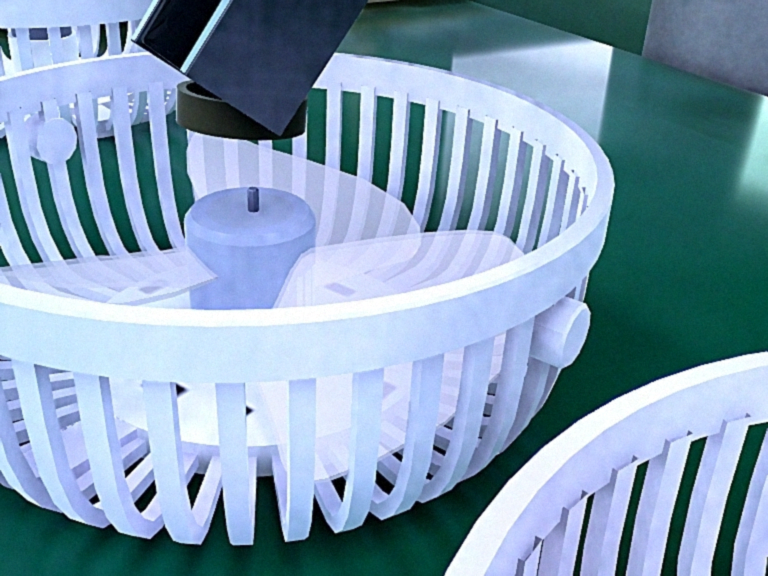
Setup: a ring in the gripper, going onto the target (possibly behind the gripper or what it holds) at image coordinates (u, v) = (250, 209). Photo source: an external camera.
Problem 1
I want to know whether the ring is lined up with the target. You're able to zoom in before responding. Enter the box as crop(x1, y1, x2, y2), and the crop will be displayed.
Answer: crop(100, 0, 390, 290)
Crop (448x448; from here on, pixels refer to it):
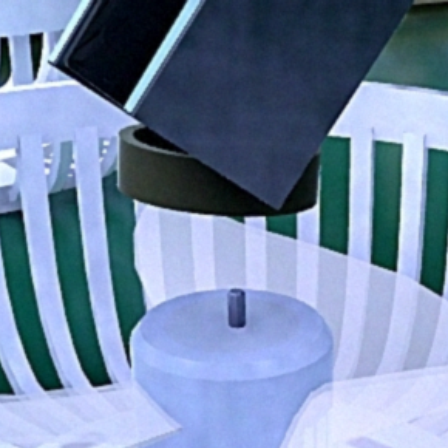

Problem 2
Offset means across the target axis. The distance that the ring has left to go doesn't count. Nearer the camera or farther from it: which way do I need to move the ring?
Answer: Nearer the camera.

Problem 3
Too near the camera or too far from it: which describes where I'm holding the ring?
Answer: Too far from it.

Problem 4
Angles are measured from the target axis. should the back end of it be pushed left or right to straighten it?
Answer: left

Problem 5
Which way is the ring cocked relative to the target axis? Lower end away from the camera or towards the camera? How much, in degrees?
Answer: 6° towards

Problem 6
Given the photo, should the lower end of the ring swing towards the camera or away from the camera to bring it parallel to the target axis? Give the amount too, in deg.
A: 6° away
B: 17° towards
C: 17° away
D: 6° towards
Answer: A

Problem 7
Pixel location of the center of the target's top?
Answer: [231, 323]

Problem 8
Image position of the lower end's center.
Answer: [218, 192]

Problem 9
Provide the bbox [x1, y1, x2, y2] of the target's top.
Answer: [134, 287, 328, 366]

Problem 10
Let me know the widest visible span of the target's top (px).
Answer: 194

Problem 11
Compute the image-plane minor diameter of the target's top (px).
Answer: 79

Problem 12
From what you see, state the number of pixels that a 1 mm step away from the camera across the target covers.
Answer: 2.7

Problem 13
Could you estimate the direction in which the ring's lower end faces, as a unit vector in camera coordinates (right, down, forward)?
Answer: [-0.11, 0.92, 0.38]

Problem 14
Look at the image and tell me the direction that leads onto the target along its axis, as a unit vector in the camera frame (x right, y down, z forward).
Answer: [-0.05, 0.87, 0.49]

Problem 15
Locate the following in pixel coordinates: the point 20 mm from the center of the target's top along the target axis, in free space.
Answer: [227, 196]

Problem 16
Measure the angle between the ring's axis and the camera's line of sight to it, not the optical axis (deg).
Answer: 77

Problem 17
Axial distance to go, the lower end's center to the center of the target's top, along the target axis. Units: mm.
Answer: 19.9 mm

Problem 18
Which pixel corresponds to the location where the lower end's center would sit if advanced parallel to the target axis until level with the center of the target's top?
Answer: [223, 318]
